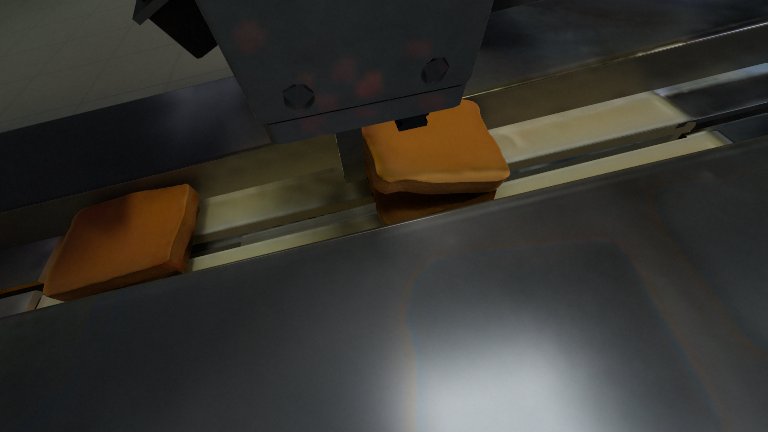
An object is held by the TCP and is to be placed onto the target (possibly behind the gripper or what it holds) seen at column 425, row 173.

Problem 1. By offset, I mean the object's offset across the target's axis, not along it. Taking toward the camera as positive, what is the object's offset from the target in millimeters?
-3.6 mm
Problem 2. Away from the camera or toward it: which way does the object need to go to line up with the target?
toward
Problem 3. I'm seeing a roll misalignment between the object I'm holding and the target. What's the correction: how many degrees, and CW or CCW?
5° CCW
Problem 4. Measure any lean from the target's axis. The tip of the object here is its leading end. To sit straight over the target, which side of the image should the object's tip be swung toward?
Right
